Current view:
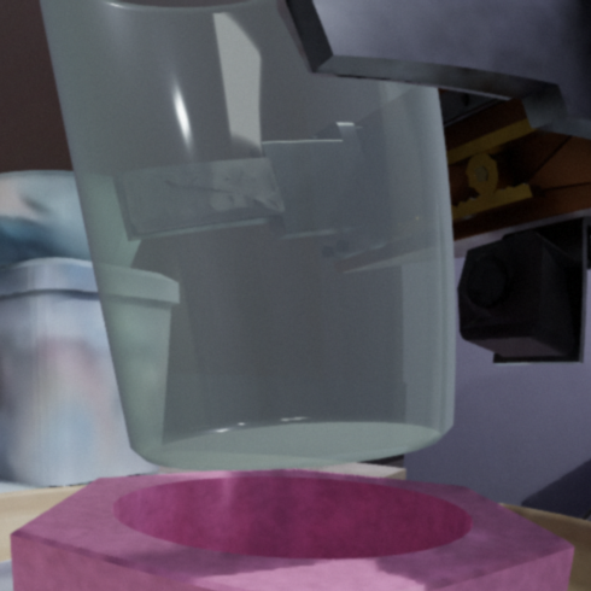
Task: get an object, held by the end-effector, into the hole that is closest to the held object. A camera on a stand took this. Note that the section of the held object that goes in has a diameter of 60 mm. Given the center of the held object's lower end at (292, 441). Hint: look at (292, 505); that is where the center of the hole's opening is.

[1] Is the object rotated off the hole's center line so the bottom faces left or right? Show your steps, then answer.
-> Bottom at (292, 441)
50 mm back along its center line: (260, 161)
If it were straight, that would be at (288, 163)
The difference has a component of 27.9 px left
At about 5.62 px/mm, that's 27.9 / 5.62 = 5.0 mm
Its back end leans asin(5.0 / 50) = 6° that way, so its bottom points right
Final answer: Right

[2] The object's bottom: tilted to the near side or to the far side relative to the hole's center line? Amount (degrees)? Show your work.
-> Bottom at (292, 441)
50 mm back along its center line: (260, 161)
If it were straight, that would be at (288, 163)
The difference has a component of 4.7 px to the near side
At about 2.01 px/mm, that's 4.7 / 2.01 = 2.3 mm
Its back end leans asin(2.3 / 50) = 3° that way, so its bottom points to the far side
Final answer: Far side, 3°

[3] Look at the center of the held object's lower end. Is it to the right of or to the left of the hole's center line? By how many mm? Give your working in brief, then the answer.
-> Bottom at (292, 441), hole at (292, 505)
Gap along the axis ≈ 11.4 mm
Pushed straight in, it lands at (290, 506)
Its miss has a component of 2.5 px left
Scale that way ≈ 5.59 px/mm
Offset = 2.5 / 5.59 = 0.4 mm
Final answer: Left, 0.4 mm

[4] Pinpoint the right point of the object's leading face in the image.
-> (444, 431)

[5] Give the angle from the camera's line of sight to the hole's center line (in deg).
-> 78°

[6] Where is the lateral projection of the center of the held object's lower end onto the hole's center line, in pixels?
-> (295, 441)
